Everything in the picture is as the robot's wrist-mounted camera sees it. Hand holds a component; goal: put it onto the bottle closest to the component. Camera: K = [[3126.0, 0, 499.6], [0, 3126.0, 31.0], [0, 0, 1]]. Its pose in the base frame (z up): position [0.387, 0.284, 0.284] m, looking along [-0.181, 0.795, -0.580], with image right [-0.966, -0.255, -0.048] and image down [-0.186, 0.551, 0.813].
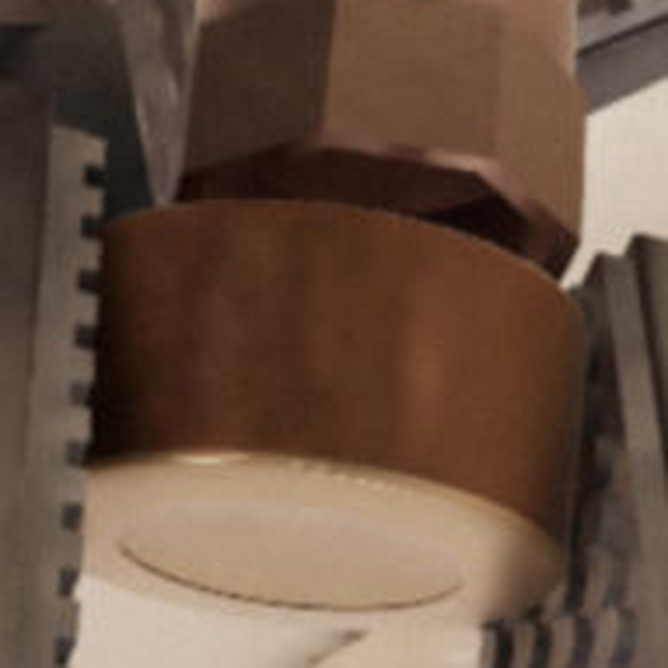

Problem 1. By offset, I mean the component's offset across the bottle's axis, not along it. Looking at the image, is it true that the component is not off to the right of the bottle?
Yes

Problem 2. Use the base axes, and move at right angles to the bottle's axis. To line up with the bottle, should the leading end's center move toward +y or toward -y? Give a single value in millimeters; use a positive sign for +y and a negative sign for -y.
0

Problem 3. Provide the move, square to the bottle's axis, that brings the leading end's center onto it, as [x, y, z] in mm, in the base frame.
[-1.9, -0.4, 0.0]
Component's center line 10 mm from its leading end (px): [301, 476]
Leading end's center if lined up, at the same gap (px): [359, 304]
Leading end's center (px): [324, 302]

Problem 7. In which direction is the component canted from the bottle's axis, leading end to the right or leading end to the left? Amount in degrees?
Right, 2°

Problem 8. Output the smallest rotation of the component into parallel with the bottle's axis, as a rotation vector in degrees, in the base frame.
[9, 0, 0]

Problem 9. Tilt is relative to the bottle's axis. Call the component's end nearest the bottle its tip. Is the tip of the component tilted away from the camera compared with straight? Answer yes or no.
no

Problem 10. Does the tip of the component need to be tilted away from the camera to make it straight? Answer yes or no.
yes
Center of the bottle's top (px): [364, 251]
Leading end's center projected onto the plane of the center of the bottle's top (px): [329, 248]
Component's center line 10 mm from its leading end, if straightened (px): [308, 465]
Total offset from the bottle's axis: 2 mm
